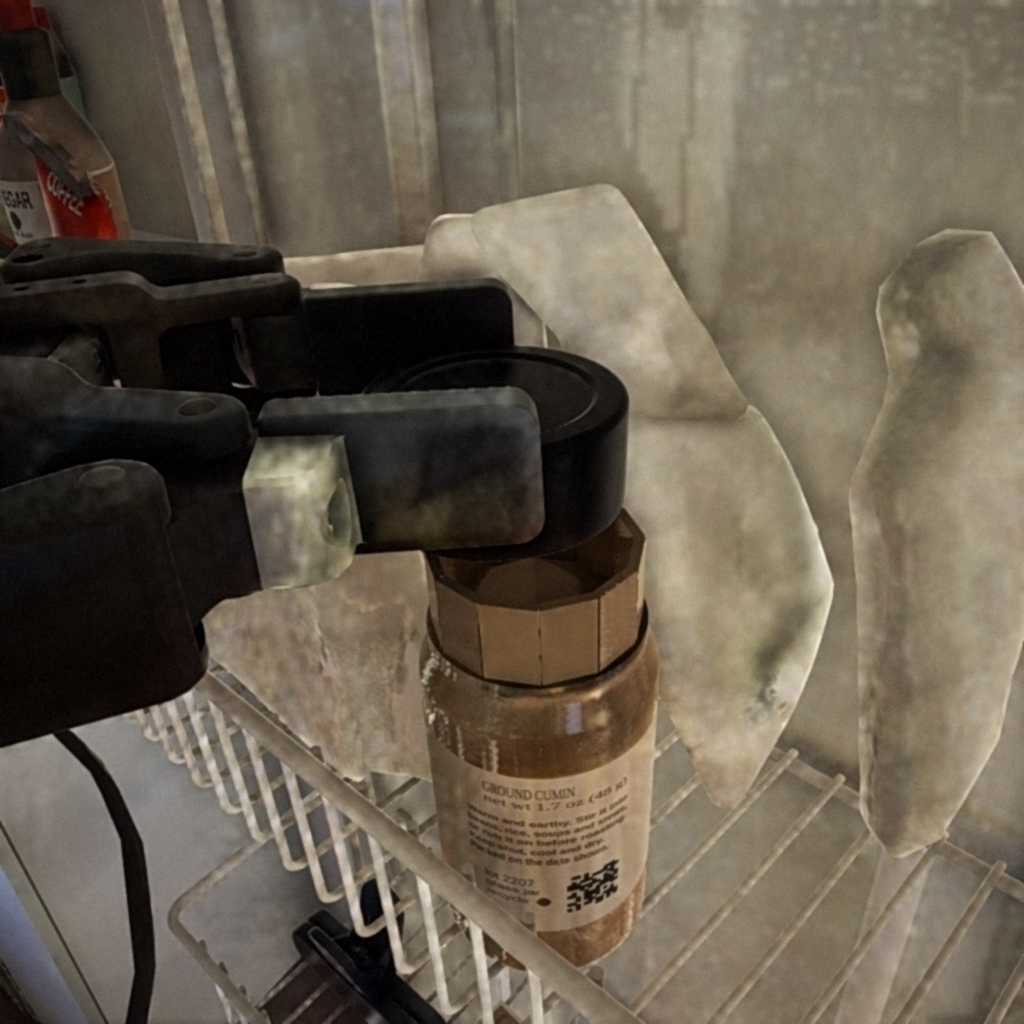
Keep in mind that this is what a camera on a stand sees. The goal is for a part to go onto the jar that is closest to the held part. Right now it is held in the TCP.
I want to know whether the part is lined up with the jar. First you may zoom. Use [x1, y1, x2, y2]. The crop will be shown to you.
[280, 200, 830, 750]
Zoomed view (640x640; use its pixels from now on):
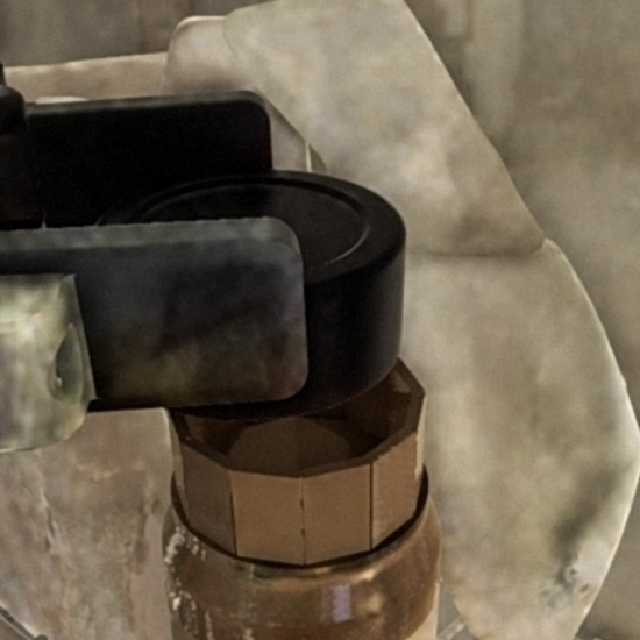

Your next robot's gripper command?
Move the part 6.2 mm right and 3.0 mm towards the camera. Then push it straight on.

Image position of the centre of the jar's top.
[295, 396]

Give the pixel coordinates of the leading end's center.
[252, 338]

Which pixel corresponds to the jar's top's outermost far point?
[291, 330]

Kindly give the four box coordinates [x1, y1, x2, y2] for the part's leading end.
[103, 271, 401, 422]

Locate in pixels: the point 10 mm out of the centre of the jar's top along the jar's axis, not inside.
[294, 340]

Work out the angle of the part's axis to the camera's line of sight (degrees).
60°

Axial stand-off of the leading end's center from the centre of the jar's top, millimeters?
8.8 mm

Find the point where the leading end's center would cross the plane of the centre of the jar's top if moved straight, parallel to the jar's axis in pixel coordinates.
[254, 387]
